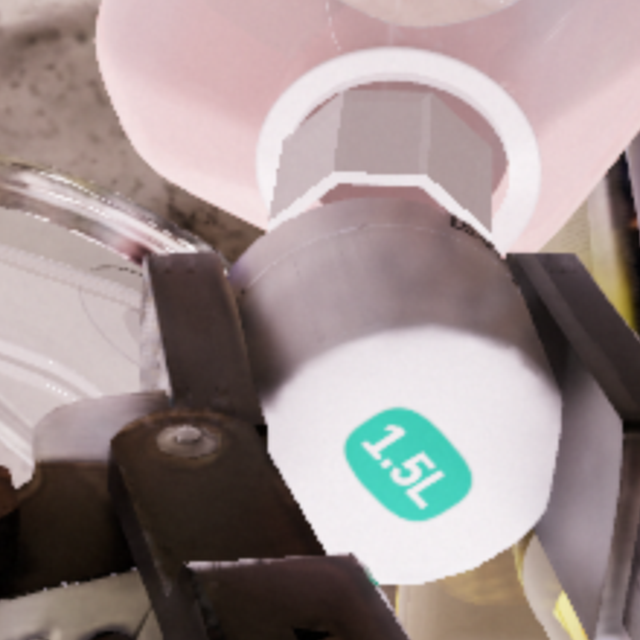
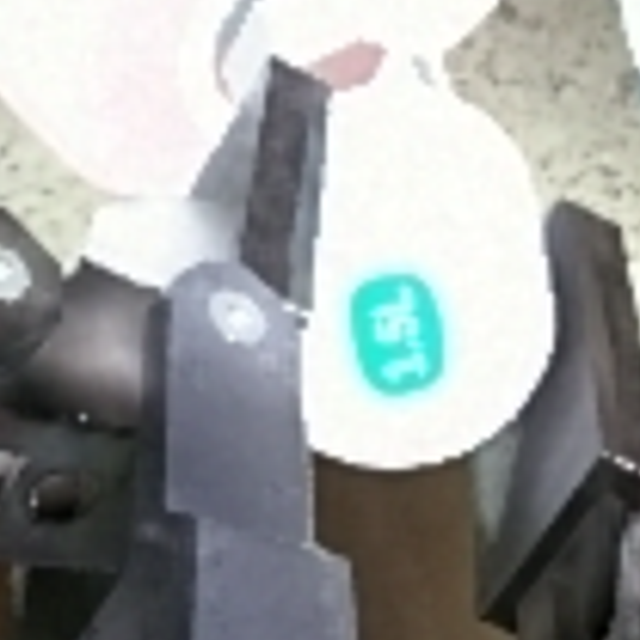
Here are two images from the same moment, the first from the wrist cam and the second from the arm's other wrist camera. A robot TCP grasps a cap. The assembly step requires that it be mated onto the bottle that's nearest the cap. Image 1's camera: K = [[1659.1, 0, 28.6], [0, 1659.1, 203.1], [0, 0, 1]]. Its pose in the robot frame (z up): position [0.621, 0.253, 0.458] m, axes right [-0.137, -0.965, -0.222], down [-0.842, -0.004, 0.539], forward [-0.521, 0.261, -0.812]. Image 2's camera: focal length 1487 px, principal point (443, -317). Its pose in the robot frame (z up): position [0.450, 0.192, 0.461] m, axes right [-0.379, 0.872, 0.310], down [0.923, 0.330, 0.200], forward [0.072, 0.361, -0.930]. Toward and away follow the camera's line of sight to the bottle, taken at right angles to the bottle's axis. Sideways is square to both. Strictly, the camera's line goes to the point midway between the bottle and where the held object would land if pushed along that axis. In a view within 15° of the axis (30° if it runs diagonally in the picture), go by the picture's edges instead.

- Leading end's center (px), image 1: (363, 330)
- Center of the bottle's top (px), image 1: (376, 265)
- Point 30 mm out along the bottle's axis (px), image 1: (360, 445)
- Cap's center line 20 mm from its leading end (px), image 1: (403, 449)
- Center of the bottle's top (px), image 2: (357, 126)
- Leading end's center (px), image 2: (388, 217)
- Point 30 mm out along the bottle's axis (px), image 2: (434, 270)
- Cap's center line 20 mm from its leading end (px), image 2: (395, 327)
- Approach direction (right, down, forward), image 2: [-0.31, -0.20, 0.93]
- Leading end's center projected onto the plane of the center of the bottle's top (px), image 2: (352, 147)
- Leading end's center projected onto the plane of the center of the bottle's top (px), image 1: (371, 245)
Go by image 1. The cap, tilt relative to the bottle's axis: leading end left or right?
Left
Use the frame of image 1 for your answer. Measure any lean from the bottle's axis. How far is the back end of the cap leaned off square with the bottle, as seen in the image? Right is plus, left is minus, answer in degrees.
13°
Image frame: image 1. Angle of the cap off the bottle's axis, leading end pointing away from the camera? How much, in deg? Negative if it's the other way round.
5
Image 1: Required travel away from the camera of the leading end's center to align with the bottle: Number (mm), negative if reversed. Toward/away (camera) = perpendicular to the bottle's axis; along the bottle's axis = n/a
3
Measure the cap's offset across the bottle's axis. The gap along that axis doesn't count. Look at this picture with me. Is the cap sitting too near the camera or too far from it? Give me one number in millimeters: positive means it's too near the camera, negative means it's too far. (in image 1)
+3 mm
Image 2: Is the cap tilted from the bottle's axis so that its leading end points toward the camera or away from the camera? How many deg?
Away, 8 deg
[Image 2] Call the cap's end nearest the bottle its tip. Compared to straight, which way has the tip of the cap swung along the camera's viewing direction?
Away from the camera
